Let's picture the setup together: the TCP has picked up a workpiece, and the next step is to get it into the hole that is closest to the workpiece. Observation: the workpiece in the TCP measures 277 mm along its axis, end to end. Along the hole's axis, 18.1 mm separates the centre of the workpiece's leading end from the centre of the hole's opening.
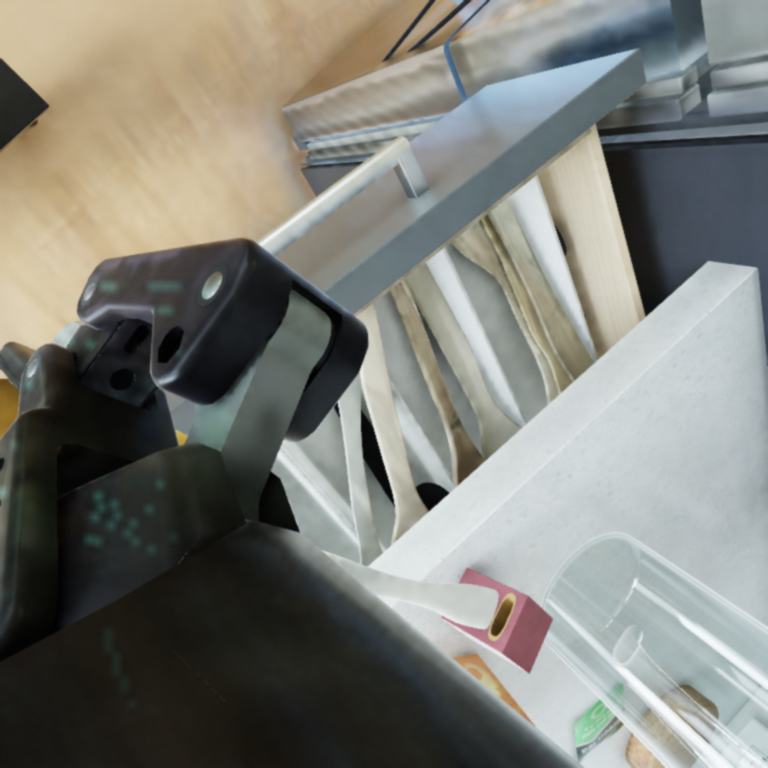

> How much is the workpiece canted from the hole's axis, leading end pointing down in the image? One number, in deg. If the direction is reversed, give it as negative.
-14

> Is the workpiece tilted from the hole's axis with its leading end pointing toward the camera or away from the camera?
away

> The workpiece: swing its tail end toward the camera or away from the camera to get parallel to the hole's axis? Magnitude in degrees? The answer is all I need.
6° away

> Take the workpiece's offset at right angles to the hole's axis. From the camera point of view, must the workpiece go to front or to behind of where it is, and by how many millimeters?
To behind, 3.6 mm

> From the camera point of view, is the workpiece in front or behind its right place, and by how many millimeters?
In front, 3.6 mm

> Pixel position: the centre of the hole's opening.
[502, 616]

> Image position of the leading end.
[491, 609]

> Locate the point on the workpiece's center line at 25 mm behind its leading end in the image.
[468, 604]

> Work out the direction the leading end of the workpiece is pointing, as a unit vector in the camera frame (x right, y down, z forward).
[0.65, 0.39, 0.65]

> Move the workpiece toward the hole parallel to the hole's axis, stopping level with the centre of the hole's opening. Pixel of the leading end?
[505, 621]
